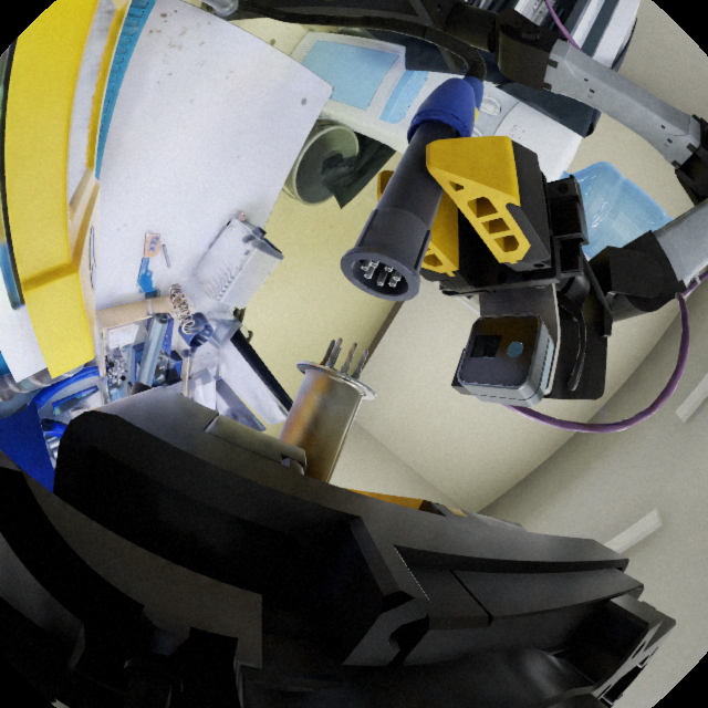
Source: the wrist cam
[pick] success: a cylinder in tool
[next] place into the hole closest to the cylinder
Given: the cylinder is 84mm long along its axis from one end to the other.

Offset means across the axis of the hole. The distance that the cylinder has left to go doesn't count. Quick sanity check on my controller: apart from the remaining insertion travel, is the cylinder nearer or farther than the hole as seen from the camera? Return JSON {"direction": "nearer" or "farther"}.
{"direction": "farther"}
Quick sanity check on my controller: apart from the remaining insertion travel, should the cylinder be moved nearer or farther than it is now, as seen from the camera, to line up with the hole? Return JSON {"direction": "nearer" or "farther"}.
{"direction": "nearer"}
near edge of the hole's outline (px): x=384, y=264
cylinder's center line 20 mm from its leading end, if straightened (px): x=328, y=399
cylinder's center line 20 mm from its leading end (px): x=328, y=399
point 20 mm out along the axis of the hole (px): x=358, y=327
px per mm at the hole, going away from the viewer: 1.3
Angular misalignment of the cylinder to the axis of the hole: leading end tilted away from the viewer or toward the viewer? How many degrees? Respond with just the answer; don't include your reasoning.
2° away
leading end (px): x=350, y=346
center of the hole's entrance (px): x=378, y=278
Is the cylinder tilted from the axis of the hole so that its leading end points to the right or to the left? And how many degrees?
0°
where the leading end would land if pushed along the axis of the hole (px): x=375, y=286
